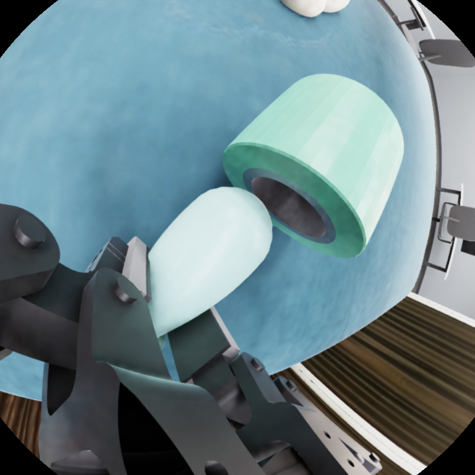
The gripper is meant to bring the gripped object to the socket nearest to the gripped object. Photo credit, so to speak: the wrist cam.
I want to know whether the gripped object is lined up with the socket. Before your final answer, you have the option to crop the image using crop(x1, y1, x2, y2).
crop(120, 90, 410, 380)
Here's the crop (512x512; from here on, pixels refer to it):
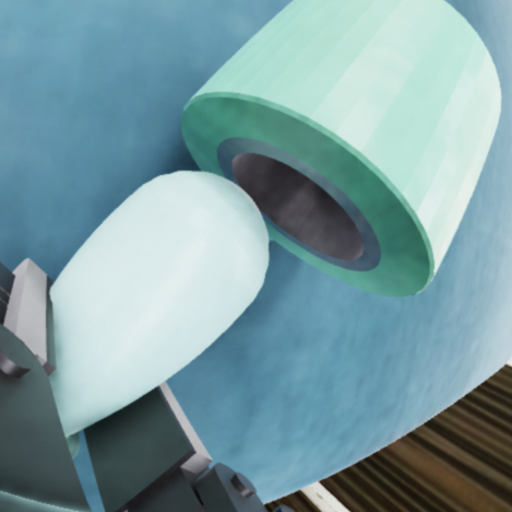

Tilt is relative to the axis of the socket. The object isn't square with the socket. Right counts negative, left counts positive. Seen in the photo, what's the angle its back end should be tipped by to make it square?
-8°

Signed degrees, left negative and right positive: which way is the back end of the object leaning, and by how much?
-8°

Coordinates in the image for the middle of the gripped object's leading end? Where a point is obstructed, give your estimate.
x=246, y=196

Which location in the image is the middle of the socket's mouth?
x=295, y=210

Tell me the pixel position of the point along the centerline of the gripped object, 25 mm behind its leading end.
x=157, y=283

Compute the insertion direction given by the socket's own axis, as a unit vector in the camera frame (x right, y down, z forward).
[0.61, -0.79, 0.10]

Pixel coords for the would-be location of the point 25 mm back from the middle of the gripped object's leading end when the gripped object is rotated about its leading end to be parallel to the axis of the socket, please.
x=170, y=294

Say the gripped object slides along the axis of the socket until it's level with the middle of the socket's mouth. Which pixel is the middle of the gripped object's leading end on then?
x=258, y=180
